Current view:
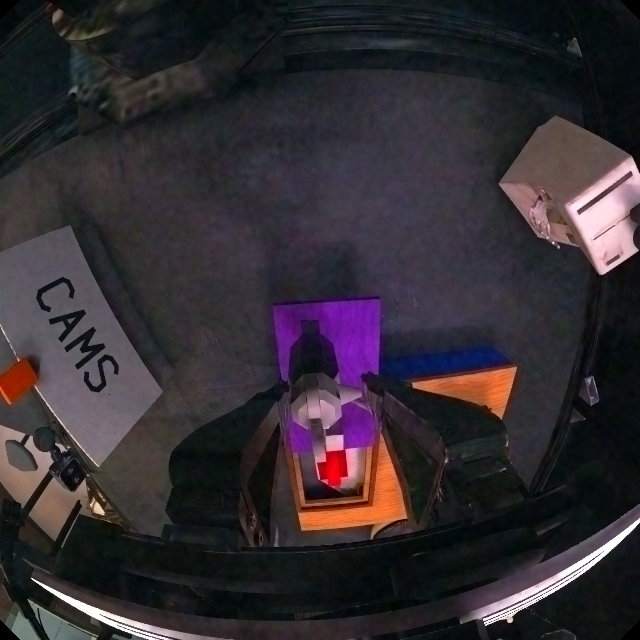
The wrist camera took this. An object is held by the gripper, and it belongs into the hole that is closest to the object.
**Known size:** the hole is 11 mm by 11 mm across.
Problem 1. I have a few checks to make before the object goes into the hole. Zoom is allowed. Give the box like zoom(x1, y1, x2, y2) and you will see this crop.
zoom(270, 280, 370, 380)
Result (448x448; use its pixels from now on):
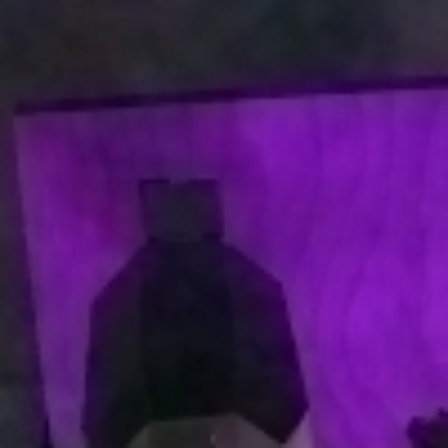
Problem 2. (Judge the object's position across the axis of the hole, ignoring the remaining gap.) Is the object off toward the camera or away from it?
away
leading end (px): [185, 258]
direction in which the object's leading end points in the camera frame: [-0.05, -0.34, 0.94]
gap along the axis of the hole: 1.7 mm
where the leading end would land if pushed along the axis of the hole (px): [185, 253]
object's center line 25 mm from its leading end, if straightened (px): [191, 332]
